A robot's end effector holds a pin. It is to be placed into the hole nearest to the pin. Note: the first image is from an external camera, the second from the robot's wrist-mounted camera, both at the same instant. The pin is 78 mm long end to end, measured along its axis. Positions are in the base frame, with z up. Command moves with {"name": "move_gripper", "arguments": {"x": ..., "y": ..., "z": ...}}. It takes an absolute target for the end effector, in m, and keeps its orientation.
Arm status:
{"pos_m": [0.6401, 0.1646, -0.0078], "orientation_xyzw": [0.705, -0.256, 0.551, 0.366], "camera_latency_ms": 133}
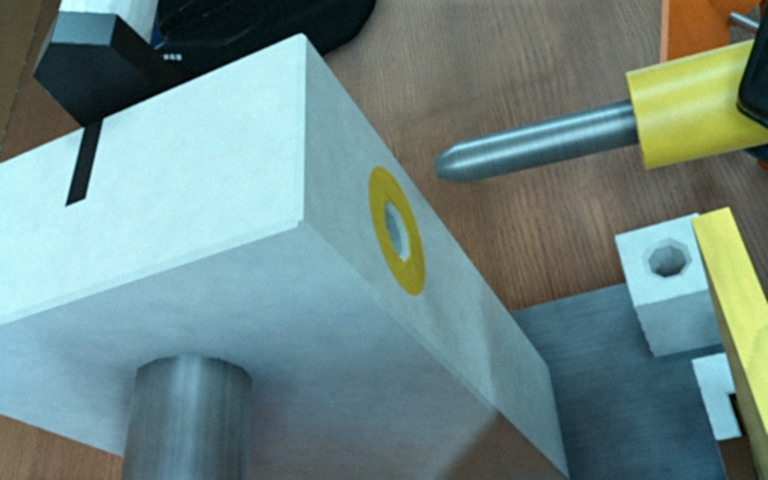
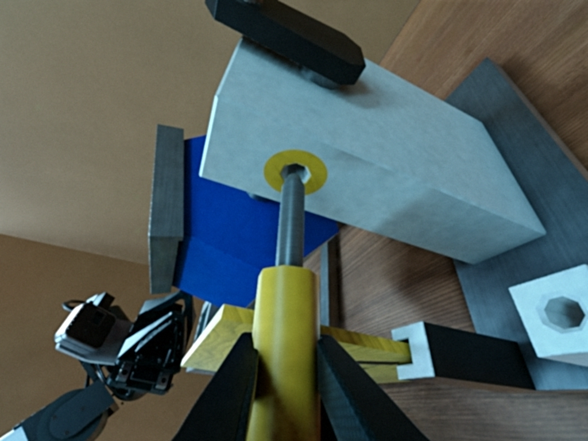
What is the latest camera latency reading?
133 ms
